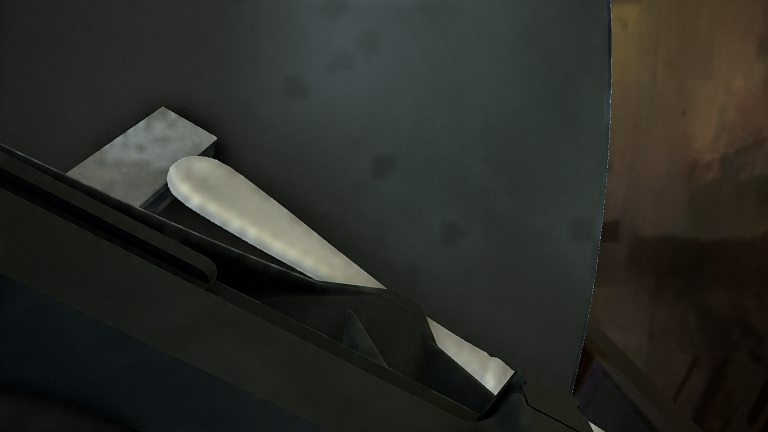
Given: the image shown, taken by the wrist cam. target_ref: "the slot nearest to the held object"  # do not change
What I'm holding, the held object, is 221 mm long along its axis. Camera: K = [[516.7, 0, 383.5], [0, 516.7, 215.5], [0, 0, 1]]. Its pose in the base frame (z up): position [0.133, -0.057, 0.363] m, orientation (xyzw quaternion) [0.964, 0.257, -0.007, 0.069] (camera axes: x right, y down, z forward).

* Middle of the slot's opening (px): [157, 202]
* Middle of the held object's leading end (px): [175, 163]
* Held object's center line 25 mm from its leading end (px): [243, 208]
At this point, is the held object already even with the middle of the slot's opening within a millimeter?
Yes
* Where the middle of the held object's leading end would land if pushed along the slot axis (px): [173, 162]
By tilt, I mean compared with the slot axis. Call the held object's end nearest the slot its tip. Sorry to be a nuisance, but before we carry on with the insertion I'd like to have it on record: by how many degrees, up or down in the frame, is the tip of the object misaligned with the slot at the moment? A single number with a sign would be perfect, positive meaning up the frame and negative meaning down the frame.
+4°
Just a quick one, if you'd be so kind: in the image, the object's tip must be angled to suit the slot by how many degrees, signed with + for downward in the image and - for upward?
+4°
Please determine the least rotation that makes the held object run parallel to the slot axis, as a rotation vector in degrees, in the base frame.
[0, 4, 3]
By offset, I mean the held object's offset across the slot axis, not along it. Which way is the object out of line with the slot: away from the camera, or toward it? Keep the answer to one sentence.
It is out of line toward the camera.
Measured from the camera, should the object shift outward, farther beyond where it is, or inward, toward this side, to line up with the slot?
Outward
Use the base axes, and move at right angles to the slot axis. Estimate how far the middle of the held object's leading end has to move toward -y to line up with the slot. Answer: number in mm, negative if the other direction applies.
14.6
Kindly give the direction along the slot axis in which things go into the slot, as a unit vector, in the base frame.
[-1.00, 0.00, 0.00]
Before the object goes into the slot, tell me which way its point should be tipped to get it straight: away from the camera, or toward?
Toward
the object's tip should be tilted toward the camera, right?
yes
